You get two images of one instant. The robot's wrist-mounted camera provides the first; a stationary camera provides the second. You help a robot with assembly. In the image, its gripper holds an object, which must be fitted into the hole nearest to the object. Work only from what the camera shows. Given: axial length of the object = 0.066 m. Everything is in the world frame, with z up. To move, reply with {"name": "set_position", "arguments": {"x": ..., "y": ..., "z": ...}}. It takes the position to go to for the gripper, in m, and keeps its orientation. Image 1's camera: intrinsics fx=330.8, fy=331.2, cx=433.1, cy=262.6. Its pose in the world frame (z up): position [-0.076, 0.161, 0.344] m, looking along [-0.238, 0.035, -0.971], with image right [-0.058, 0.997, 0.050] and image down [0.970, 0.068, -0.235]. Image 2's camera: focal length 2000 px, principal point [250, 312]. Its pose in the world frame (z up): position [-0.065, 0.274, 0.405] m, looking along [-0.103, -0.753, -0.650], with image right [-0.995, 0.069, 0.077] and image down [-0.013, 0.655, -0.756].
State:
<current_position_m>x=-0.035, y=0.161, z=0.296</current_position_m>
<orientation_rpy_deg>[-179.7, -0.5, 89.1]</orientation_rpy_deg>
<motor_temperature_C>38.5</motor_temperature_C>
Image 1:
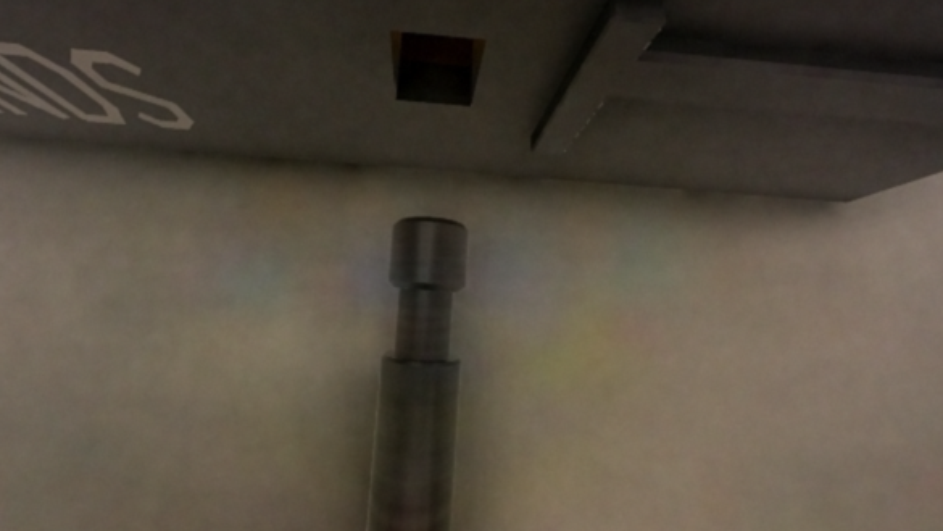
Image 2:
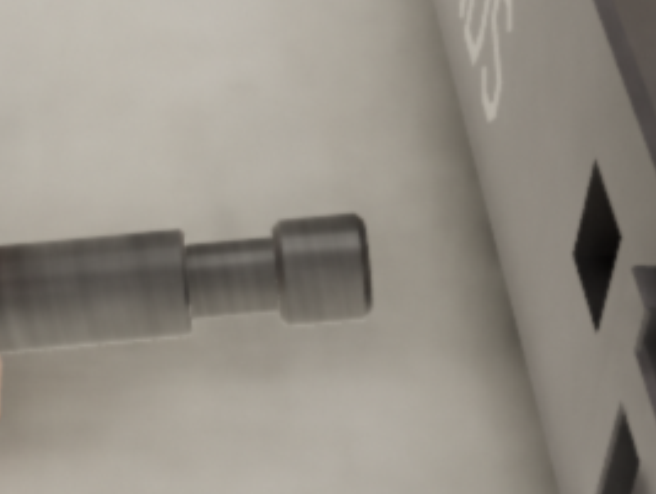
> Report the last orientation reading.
[-179.7, -0.5, 89.1]
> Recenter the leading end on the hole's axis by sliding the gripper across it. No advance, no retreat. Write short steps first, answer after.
Now at x=-0.035, y=0.161, z=0.296
Move by x=0.000, y=-0.001, z=0.001
x: -0.035 + 0.000 = -0.035
y: 0.161 - 0.001 = 0.160
z: 0.296 + 0.001 = 0.297
So: {"name": "set_position", "arguments": {"x": -0.035, "y": 0.160, "z": 0.297}}
